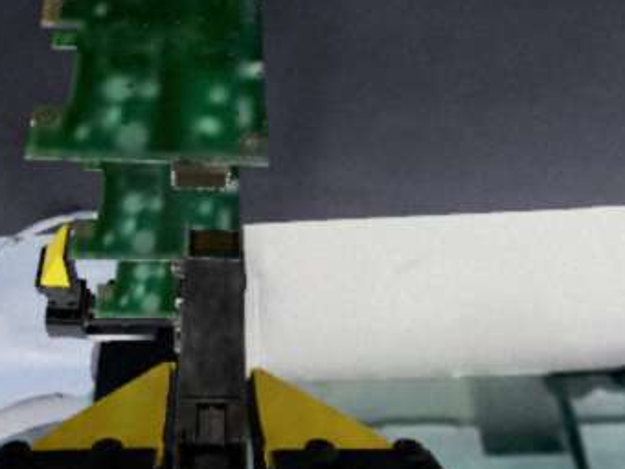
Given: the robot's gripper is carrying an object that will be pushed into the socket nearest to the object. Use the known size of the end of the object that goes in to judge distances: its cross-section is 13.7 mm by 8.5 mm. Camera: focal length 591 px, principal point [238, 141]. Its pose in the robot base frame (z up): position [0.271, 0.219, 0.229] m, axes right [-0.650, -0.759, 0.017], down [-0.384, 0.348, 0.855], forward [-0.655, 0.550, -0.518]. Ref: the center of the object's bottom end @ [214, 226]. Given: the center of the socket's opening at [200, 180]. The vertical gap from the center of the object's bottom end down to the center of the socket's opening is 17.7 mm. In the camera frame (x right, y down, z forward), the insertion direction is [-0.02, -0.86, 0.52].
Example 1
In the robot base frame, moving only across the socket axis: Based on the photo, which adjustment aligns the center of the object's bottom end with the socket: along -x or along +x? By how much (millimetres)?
4.7 mm -x
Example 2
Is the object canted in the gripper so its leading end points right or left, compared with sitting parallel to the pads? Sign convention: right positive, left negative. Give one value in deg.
0
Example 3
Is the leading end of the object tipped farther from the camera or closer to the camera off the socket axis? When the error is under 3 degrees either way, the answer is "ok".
farther
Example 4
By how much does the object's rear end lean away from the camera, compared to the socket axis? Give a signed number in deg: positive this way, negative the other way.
-6
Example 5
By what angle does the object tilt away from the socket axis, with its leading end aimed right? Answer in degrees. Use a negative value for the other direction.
1
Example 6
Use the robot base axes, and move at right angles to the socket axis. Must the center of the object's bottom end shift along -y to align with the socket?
no
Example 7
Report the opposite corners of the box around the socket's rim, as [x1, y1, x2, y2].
[174, 170, 228, 188]
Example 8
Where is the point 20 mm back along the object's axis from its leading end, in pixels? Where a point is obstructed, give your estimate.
[212, 307]
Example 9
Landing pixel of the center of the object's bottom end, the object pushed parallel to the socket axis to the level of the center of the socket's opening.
[214, 162]
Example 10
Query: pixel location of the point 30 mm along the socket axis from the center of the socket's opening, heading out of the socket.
[198, 289]
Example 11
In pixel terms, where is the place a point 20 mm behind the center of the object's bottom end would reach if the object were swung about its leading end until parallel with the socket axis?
[213, 310]
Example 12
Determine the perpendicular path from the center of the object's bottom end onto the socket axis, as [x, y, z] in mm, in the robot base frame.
[-4.7, 9.4, 0.0]
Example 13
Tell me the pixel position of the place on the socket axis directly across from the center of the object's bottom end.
[199, 242]
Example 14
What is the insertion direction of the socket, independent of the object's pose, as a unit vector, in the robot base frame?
[0.00, 0.00, -1.00]
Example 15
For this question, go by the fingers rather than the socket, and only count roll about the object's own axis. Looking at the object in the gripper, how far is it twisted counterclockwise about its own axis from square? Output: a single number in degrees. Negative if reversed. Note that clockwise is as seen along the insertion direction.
-2
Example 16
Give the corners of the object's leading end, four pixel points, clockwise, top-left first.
[186, 216], [244, 219], [240, 235], [185, 233]
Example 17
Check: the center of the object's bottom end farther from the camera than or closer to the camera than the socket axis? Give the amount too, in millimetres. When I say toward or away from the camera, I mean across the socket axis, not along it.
9.9 mm closer
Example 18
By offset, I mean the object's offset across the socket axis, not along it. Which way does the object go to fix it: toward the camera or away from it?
Away from the camera, 9.9 mm.
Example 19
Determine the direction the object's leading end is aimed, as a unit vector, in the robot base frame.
[-0.08, 0.06, -1.00]
